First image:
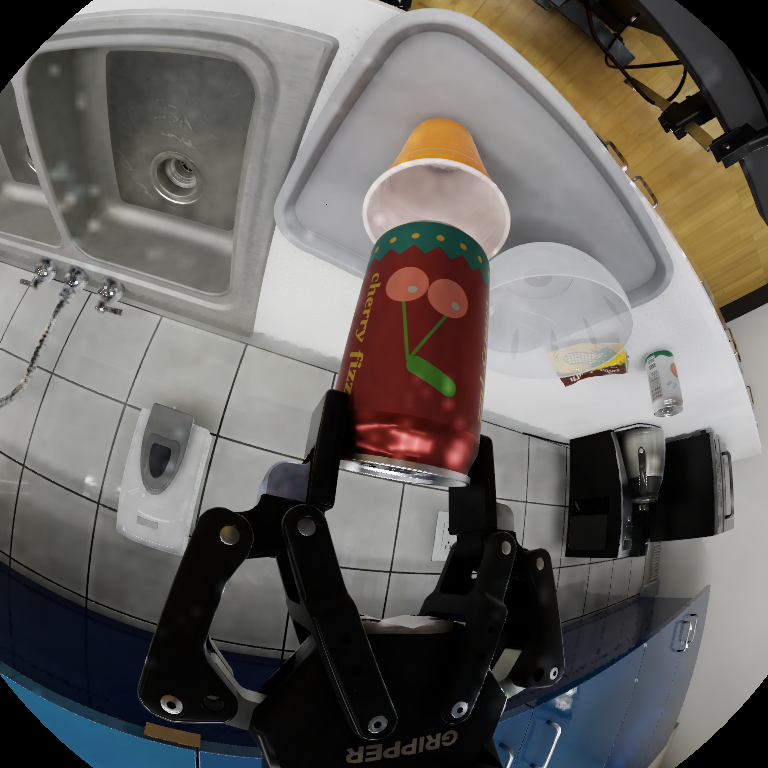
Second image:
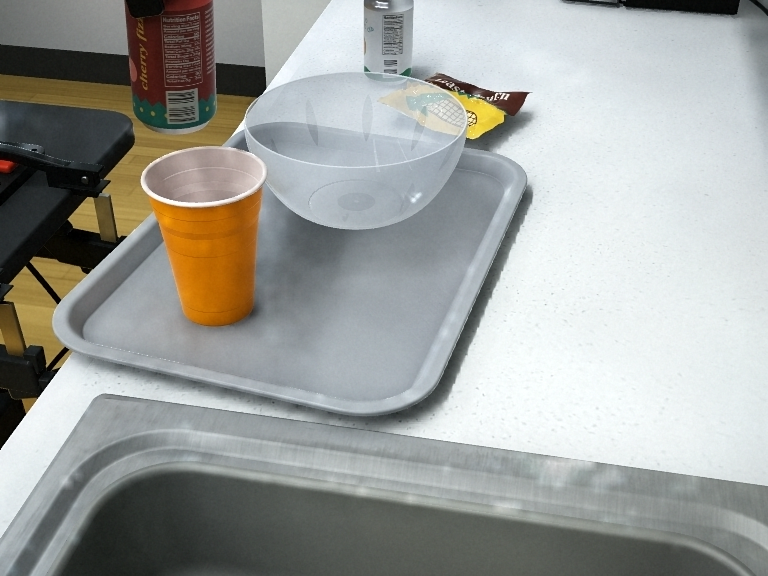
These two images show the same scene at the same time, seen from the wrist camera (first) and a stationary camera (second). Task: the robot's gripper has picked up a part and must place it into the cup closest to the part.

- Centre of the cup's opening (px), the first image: [435, 224]
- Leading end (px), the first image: [431, 254]
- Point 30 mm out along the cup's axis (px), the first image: [432, 256]
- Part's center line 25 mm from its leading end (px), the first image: [425, 293]
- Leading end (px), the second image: [175, 120]
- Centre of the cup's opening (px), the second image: [204, 173]
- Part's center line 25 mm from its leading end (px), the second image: [174, 86]
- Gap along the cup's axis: 45 mm
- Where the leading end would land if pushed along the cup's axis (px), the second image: [182, 177]
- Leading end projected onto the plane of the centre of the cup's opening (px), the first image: [436, 203]

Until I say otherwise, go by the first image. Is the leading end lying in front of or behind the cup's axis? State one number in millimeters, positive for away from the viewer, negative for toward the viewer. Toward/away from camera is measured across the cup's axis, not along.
-16

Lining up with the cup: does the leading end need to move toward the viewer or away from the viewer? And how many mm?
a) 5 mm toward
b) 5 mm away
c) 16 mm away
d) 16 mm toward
c

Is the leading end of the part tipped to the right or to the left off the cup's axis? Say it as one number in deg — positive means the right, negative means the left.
2

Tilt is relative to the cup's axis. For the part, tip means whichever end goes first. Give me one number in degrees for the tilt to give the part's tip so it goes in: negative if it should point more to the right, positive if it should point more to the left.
+2°

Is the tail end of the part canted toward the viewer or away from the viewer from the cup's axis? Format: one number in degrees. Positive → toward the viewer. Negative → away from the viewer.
-3

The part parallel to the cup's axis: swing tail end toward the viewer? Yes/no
Yes

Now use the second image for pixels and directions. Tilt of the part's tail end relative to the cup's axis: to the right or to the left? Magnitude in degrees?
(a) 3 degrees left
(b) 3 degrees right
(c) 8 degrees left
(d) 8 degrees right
b

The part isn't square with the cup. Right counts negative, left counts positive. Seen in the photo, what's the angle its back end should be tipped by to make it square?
3°
